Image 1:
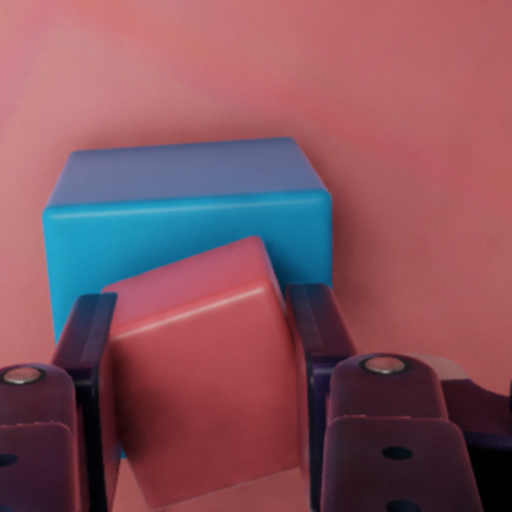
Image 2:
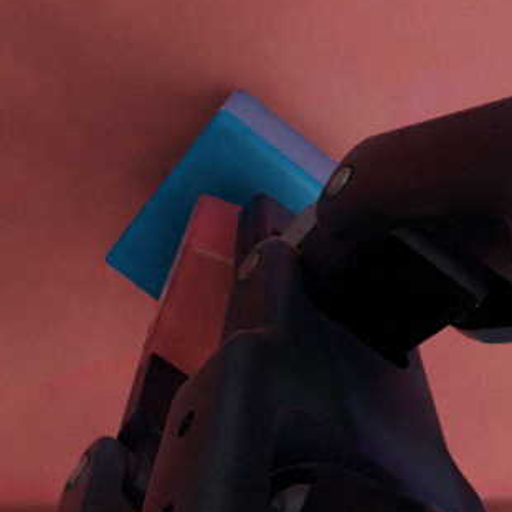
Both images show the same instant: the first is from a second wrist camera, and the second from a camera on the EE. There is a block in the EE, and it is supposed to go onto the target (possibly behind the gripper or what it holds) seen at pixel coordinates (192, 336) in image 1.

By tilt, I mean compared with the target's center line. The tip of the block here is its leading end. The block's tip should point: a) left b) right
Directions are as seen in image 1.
a

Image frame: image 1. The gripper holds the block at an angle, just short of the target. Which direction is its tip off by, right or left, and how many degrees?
Right, 2 degrees

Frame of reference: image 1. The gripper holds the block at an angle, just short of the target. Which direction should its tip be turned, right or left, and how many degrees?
Left, 2 degrees

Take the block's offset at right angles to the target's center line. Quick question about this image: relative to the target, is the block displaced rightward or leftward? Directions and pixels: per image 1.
It's displaced rightward.

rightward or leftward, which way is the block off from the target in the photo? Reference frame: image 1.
rightward

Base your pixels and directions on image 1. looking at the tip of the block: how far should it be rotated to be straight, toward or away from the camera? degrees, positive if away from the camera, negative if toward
-4°

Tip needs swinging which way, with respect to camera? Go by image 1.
Toward the camera.

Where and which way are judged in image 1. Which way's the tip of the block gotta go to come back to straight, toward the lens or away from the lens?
Toward

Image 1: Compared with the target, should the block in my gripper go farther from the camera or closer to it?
It should go farther from the camera.

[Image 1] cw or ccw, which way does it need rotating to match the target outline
cw

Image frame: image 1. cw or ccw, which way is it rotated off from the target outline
ccw

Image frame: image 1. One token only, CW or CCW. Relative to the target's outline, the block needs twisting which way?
CW
